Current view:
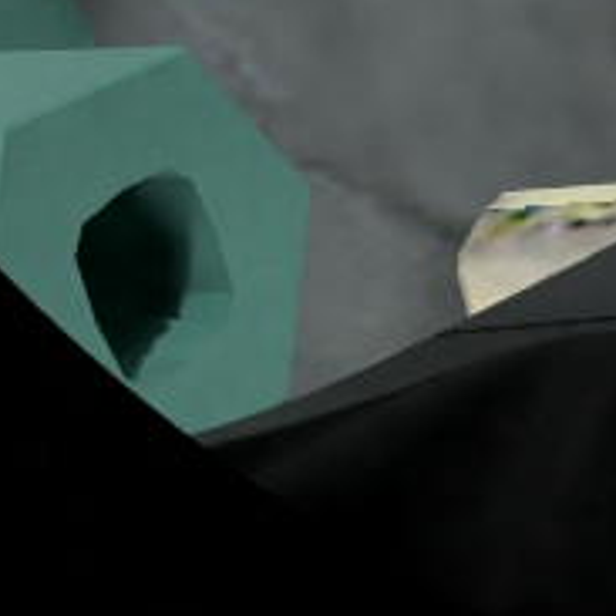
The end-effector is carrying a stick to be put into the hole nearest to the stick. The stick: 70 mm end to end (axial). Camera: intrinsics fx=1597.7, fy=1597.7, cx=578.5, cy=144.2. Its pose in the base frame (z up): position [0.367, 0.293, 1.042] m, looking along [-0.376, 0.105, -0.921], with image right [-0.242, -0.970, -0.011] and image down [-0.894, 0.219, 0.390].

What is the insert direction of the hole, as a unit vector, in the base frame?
[0.00, 0.86, -0.51]
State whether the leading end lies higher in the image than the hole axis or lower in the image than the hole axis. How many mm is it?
higher, 1.1 mm
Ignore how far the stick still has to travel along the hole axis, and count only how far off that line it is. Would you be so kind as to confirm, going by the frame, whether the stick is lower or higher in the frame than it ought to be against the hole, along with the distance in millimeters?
Higher, 1.1 mm
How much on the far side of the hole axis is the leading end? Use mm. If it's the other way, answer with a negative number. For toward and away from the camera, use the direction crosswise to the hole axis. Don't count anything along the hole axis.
7.7
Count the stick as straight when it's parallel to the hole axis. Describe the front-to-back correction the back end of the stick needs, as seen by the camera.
Leaning toward the camera
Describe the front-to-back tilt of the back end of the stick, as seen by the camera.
Leaning away from the camera
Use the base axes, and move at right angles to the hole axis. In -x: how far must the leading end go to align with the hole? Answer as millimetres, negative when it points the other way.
-3.4
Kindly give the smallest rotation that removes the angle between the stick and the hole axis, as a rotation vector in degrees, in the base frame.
[-11, 0, 0]
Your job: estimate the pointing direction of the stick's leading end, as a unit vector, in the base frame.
[-0.01, 0.94, -0.33]
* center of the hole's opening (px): (159, 277)
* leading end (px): (488, 287)
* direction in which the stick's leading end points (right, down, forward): [-0.91, 0.08, 0.41]
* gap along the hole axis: 21.3 mm
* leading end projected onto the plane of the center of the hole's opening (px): (245, 268)
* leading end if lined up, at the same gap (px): (407, 298)
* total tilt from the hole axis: 11 degrees
